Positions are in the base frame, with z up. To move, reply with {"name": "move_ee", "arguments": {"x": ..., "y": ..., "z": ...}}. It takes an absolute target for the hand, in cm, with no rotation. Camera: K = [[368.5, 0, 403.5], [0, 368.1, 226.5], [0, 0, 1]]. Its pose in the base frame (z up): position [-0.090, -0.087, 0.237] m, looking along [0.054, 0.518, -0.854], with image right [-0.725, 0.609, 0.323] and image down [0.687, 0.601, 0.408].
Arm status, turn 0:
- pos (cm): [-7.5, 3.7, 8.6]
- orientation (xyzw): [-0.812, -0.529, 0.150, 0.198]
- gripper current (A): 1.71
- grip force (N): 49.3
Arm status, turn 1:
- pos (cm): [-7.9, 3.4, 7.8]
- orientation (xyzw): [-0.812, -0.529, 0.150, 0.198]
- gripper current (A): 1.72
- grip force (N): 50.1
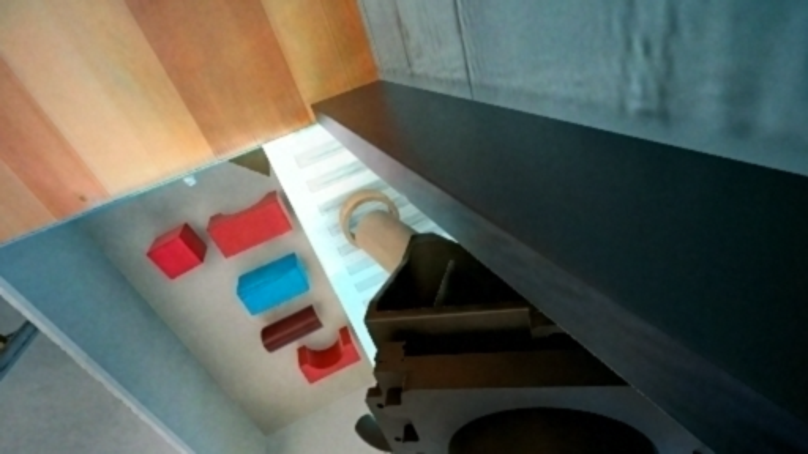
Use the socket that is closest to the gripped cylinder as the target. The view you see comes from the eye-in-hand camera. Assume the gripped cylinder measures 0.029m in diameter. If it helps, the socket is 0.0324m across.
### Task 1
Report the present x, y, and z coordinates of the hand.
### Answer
[-7.9, 3.4, 7.8]
